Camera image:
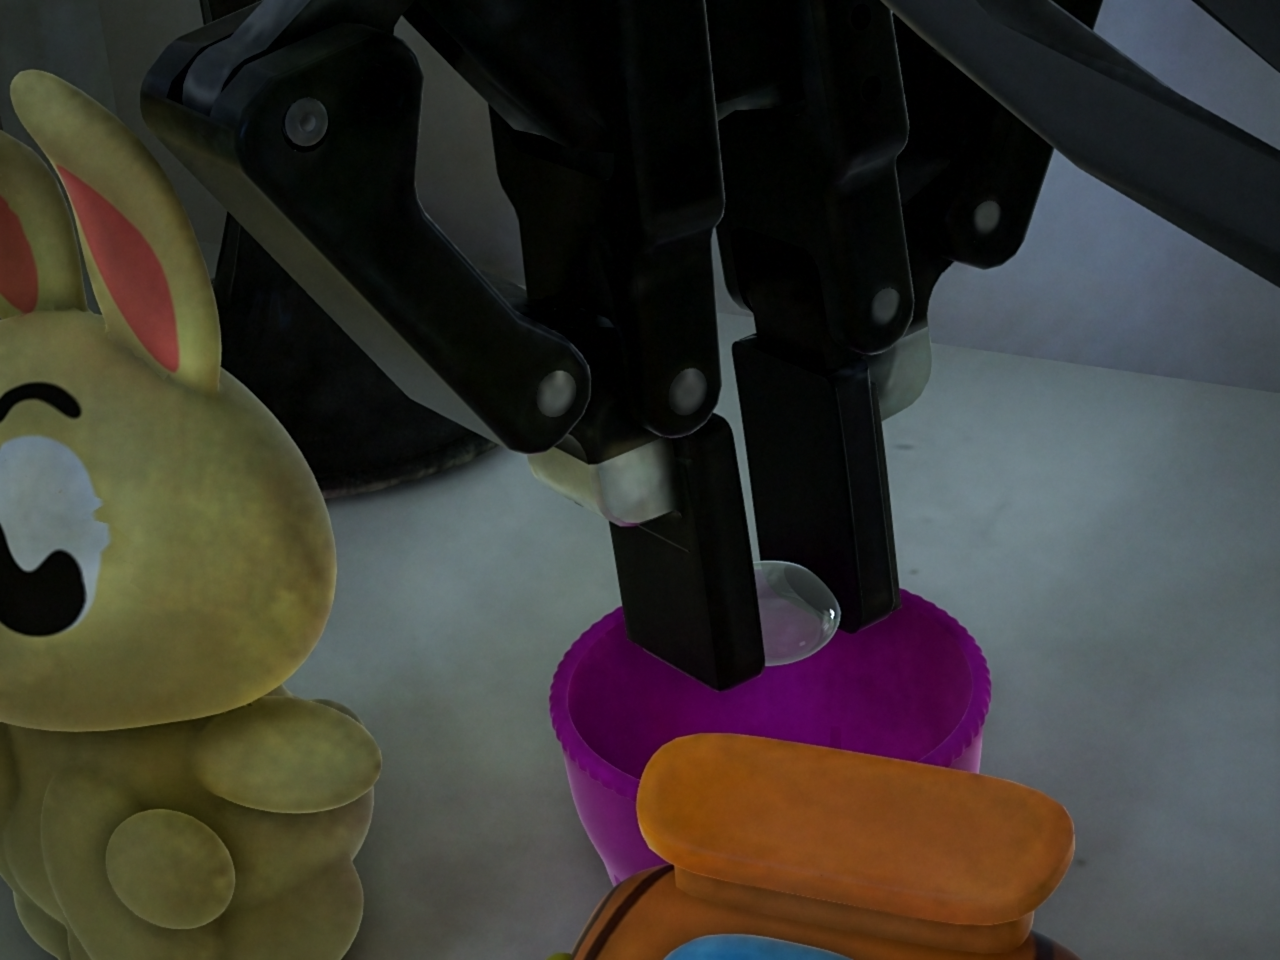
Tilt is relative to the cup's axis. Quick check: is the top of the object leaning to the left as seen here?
No.
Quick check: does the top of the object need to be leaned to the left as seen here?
Yes.
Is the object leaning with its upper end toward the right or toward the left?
Its upper end is leaning toward the right.
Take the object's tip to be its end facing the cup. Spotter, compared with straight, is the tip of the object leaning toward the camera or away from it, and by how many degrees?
Away from the camera, 5°
